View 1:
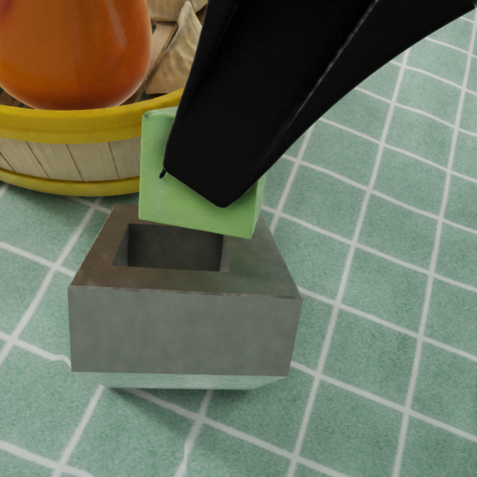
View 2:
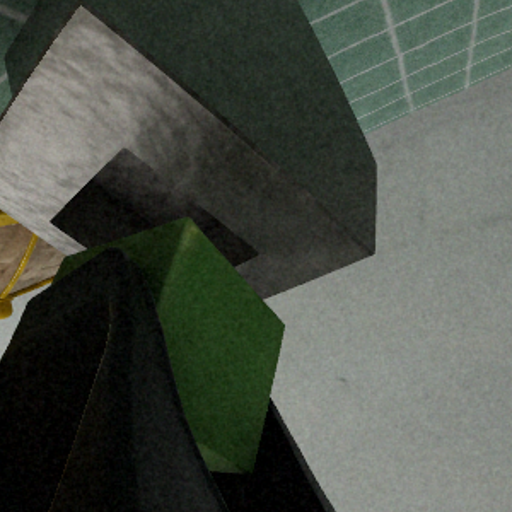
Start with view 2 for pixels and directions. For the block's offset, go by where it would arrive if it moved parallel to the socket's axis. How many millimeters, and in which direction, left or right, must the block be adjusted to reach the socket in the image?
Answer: 9.4 mm, left

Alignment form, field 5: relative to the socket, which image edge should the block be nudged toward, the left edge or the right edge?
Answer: Left edge

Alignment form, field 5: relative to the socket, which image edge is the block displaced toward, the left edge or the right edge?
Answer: Right edge

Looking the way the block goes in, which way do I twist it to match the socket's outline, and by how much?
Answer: Counterclockwise, 14°

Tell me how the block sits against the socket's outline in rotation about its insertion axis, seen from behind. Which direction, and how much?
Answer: Clockwise, 14 degrees

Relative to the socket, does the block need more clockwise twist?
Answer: No.

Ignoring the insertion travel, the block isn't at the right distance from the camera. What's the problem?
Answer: It's too close to the camera.

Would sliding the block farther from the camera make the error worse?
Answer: No

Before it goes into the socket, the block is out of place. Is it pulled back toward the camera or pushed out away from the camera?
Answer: Pulled back
